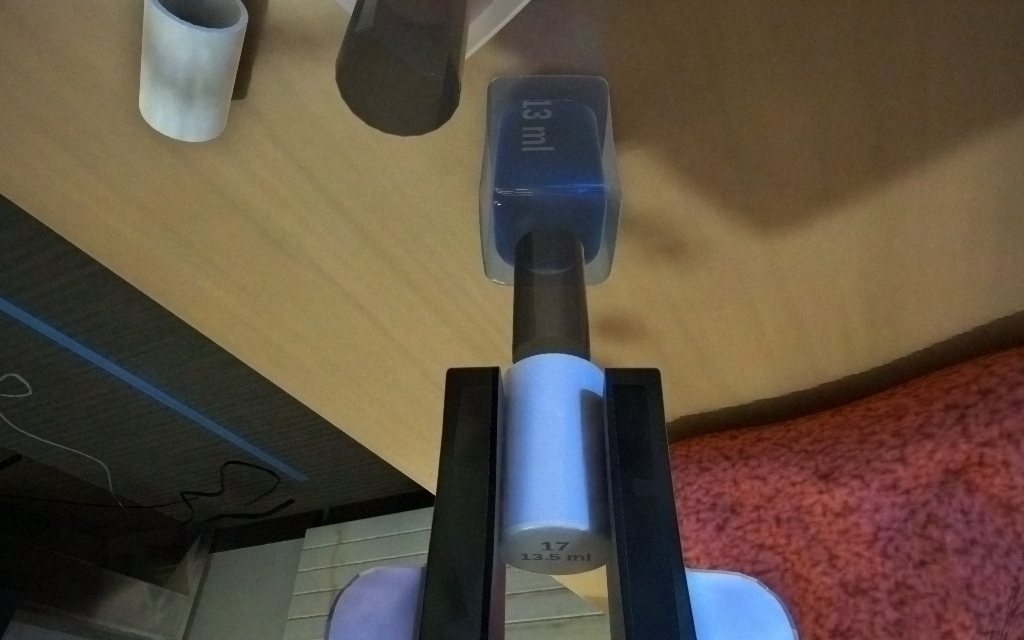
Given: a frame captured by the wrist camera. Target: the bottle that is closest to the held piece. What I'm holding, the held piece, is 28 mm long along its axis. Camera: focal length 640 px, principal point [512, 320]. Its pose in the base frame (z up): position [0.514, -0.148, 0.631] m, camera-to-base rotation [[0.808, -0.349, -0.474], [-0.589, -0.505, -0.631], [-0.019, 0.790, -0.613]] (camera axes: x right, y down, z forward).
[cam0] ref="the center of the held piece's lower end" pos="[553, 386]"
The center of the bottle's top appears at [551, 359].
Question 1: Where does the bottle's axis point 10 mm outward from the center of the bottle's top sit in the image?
[552, 411]
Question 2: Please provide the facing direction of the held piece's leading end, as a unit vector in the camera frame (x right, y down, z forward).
[0.03, -0.73, 0.69]
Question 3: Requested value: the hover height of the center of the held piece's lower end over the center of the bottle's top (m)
0.0056 m
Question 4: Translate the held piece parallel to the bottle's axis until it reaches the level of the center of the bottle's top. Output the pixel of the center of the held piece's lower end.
[552, 358]
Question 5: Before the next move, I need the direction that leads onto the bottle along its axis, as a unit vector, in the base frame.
[0.00, 0.00, -1.00]
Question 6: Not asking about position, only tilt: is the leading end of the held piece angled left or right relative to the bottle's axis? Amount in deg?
right, 0.6 deg
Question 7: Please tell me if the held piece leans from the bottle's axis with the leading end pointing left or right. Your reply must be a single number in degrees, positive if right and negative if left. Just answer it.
0.6
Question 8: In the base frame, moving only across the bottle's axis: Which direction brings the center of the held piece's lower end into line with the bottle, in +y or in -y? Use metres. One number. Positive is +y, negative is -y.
-0.0001
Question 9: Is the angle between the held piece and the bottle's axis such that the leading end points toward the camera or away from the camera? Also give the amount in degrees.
away, 5.5 deg
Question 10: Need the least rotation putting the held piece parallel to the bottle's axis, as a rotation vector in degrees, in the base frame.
[5, -2, 0]
